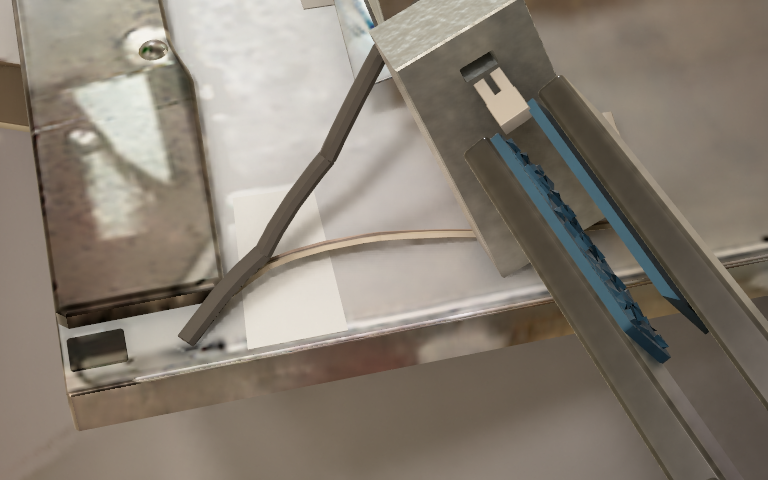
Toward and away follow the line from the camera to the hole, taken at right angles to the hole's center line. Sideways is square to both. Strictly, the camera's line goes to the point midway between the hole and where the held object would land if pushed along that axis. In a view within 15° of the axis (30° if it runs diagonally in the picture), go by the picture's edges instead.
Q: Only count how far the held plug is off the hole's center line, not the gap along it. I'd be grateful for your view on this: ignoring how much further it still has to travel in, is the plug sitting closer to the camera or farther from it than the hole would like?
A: farther
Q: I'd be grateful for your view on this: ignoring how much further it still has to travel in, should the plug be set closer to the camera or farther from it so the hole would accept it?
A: closer
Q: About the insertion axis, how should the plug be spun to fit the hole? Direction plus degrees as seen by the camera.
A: CW 6°
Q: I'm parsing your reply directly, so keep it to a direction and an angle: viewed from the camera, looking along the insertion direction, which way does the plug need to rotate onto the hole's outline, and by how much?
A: clockwise 6°
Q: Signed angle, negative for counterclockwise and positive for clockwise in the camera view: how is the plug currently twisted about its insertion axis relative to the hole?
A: -6°
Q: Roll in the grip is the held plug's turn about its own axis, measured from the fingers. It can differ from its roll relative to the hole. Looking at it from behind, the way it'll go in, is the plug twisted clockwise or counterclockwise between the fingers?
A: clockwise
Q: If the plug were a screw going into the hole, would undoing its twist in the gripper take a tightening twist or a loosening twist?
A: It would take a loosening twist of 8 degrees.
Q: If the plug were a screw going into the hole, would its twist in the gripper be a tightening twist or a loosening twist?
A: It would be a tightening twist of 8 degrees.
